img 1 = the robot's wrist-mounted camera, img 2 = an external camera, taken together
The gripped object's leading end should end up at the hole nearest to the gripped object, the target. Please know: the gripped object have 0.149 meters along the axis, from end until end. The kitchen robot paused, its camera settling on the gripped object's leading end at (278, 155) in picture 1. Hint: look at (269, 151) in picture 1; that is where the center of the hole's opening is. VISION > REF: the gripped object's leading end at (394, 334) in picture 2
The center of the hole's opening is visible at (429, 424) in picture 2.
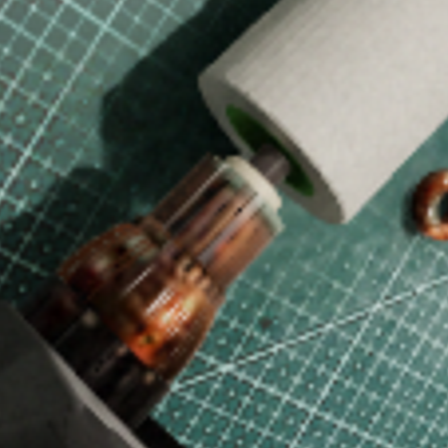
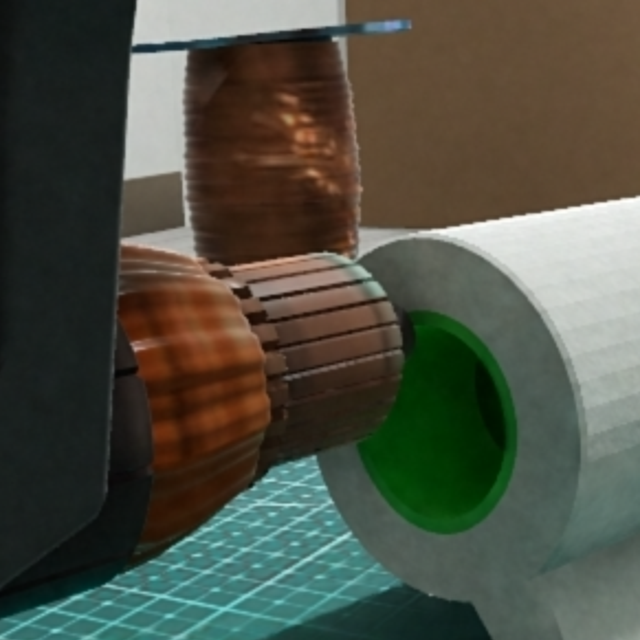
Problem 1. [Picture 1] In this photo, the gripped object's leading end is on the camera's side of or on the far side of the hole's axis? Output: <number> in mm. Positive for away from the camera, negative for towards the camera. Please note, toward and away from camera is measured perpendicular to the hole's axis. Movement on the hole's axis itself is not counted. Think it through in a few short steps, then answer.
Picture 1: leading end at (278, 155), hole at (269, 151)
Picture 2: leading end at (394, 334), hole at (429, 424)
Let g be the gap along the axis, d the offset away from picture 1's camera, and s the offset downward in picture 1
s ≈ 1.7 mm
In picture 1 it looks -0.7 mm out along the axis: 0.98 g + 0.22 d = -0.7
In picture 2 it looks -10.1 mm across the axis (down is positive): 0.99 d - 0.15 s = -10.1
Solving: g = 1.5 mm, d = -9.9 mm
Answer: -9.9
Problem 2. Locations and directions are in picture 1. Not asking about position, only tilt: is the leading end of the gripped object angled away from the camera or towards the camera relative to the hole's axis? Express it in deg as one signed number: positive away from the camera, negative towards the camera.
-1
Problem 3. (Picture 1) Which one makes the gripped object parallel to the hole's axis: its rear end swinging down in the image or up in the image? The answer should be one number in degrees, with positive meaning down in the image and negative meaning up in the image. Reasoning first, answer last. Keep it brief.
Leading end at (278, 155)
30 mm back along its center line: (163, 275)
If it were straight, that would be at (160, 271)
The difference has a component of 4.7 px down in the image
At about 5.68 px/mm, that's 4.7 / 5.68 = 0.8 mm
Its rear end leans asin(0.8 / 30) = 2° that way, so its leading end points up in the image
Answer: -2
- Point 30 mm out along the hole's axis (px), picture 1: (156, 261)
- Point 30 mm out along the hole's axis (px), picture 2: (206, 489)
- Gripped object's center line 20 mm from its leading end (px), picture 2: (252, 368)
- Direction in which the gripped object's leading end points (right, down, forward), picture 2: [0.72, -0.25, 0.64]
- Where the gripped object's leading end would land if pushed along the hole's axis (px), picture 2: (404, 331)
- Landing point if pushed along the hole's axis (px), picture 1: (284, 149)
